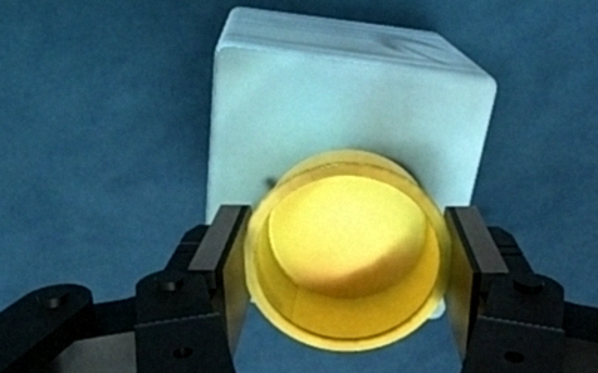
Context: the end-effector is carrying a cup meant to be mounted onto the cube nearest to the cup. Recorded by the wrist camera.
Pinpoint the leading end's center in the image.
(346, 228)

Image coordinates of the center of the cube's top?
(342, 197)

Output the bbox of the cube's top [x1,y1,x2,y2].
[200, 43, 501, 321]

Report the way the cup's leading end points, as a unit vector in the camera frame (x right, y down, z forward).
[0.03, -0.43, 0.90]

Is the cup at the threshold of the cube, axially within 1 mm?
No

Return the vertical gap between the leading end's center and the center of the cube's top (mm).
12 mm

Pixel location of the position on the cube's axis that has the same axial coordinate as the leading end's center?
(346, 216)

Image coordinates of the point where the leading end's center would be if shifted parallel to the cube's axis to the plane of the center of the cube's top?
(342, 209)

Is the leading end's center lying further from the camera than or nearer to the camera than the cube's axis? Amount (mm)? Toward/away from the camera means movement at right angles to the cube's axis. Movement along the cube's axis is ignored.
Further, 3 mm

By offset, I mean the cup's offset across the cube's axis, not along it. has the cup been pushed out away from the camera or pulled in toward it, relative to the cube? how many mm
pushed out away from the camera, 3 mm

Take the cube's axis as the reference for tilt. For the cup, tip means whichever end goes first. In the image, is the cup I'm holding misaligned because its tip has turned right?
Yes

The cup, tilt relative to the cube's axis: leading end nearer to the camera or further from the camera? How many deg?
Further, 2 deg
